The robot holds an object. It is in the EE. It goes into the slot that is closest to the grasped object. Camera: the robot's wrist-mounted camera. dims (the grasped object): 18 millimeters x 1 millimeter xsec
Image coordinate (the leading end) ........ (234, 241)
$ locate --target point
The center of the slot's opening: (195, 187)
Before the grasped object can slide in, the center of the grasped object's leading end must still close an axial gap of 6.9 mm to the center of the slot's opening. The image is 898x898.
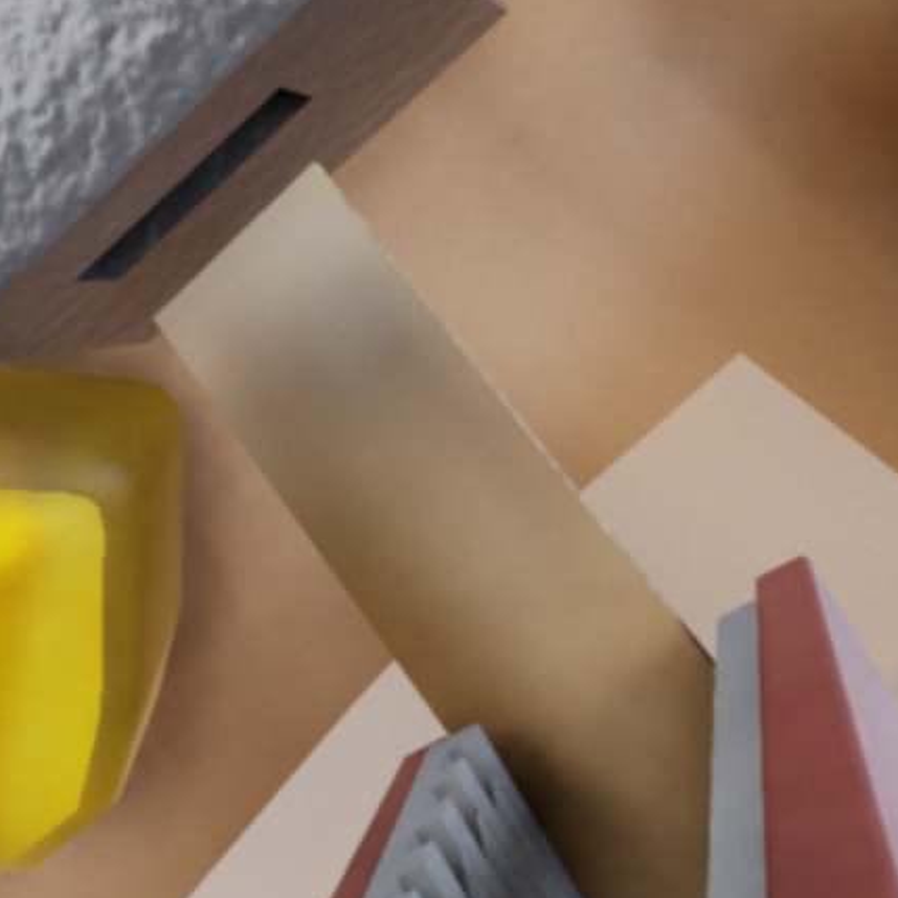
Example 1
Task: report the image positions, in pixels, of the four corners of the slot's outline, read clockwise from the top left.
(73, 281), (279, 87), (313, 97), (118, 279)
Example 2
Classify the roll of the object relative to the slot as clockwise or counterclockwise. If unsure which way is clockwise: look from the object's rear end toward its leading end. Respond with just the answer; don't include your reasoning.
Counterclockwise
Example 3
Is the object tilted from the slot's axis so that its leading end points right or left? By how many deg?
Left, 1°
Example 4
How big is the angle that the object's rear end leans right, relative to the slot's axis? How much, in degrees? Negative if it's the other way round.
1
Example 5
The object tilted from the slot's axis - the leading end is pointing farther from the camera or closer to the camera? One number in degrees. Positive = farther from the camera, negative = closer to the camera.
0
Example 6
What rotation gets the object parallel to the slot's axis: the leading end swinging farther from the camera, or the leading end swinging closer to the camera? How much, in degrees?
0°
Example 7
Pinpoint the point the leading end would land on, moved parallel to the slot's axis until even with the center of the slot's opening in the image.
(185, 174)
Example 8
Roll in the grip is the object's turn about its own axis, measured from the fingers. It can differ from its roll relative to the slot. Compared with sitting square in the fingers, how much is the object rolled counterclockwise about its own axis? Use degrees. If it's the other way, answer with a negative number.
1
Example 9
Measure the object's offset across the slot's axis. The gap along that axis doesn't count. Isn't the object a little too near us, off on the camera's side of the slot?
Yes
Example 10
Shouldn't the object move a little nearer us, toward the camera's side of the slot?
No
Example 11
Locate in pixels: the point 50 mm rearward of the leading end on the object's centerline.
(672, 824)
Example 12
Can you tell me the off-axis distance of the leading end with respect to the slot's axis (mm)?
3.6 mm
